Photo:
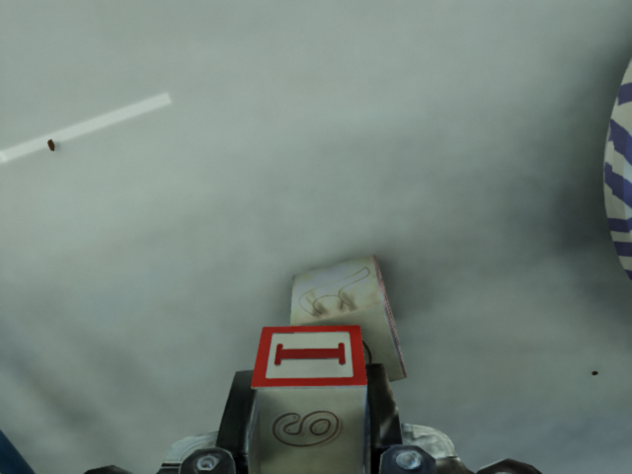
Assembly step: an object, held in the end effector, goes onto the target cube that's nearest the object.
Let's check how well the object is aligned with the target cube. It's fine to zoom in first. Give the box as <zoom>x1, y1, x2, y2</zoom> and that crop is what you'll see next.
<zoom>150, 144, 480, 474</zoom>
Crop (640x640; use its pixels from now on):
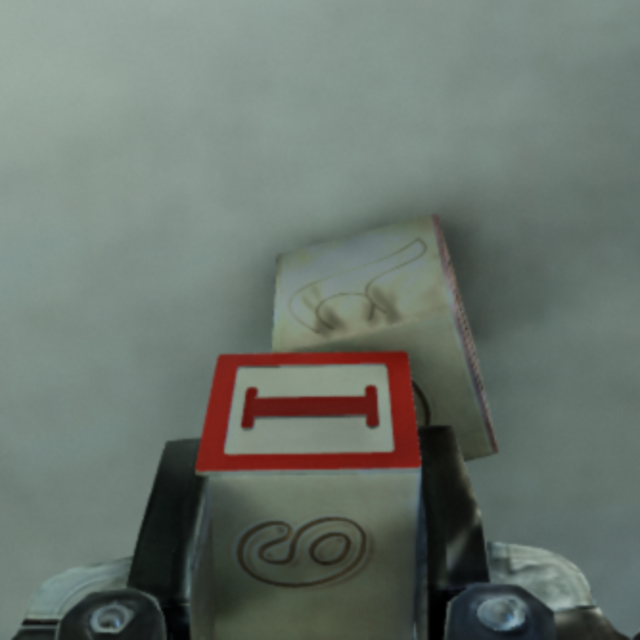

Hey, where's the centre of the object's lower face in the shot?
(312, 433)

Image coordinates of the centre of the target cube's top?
(388, 406)

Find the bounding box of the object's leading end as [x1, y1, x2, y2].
[217, 350, 407, 512]

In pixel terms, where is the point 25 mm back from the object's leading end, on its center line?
(311, 540)

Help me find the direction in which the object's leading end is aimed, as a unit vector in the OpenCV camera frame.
[0.00, -0.37, 0.93]

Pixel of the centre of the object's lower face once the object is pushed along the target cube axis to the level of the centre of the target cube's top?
(312, 424)

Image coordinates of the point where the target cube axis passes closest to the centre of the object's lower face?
(389, 416)

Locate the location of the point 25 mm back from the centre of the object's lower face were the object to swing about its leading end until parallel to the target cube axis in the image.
(313, 551)

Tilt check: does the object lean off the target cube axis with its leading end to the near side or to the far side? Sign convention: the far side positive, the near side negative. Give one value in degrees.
4.7

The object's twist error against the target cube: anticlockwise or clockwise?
The twist error is clockwise.

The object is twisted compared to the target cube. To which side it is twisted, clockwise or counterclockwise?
Clockwise

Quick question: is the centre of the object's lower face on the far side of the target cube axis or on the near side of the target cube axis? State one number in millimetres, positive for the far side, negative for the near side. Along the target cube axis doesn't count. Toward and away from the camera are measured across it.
2.8

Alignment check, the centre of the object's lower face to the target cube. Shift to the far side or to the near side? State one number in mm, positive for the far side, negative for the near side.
-2.8

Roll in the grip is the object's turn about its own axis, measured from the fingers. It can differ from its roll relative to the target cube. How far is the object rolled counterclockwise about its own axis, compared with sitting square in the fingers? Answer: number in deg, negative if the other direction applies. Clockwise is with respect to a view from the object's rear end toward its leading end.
-1.8
